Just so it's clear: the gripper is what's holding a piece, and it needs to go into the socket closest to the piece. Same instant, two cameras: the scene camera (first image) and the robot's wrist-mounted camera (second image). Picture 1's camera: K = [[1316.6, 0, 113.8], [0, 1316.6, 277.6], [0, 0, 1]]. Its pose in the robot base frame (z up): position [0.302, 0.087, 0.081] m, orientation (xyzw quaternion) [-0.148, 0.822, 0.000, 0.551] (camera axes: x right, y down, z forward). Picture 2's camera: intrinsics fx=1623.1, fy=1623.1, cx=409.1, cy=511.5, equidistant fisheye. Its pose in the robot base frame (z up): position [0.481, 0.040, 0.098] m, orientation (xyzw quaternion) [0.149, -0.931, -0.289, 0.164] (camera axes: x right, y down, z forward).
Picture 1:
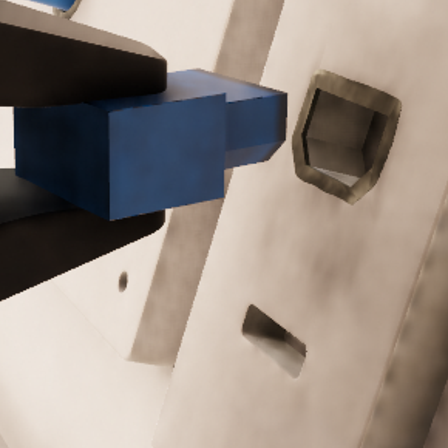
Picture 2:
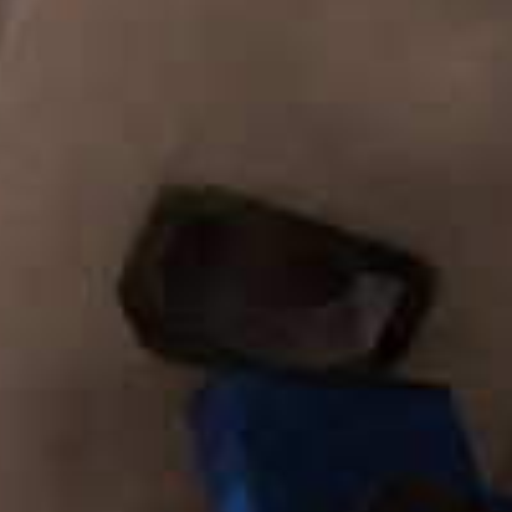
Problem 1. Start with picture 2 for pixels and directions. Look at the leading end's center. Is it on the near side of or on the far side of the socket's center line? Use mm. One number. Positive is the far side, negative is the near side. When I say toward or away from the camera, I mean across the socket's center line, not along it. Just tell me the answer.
0.3
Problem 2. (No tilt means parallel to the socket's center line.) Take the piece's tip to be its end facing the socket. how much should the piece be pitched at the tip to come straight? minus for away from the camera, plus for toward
-22°
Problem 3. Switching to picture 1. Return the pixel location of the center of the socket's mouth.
(338, 138)
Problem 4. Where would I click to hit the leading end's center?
(239, 115)
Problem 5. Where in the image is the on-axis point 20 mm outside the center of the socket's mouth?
(199, 104)
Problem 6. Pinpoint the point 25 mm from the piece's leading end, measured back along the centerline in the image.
(62, 145)
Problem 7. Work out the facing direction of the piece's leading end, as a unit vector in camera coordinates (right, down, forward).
[0.84, -0.19, 0.51]
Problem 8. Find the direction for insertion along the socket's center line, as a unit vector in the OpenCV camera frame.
[0.90, 0.16, 0.39]
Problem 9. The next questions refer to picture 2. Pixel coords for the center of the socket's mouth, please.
(271, 303)
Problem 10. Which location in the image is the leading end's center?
(308, 411)
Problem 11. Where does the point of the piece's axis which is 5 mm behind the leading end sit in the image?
(327, 472)
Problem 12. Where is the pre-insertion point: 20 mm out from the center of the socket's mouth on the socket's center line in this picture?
(317, 455)
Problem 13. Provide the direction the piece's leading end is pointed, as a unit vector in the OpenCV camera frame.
[-0.28, -0.83, 0.49]
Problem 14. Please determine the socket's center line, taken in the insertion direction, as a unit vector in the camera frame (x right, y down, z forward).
[-0.22, -0.59, 0.78]
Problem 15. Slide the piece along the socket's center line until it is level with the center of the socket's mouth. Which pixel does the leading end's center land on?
(275, 306)
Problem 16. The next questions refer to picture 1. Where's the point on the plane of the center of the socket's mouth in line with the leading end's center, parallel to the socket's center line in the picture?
(340, 140)
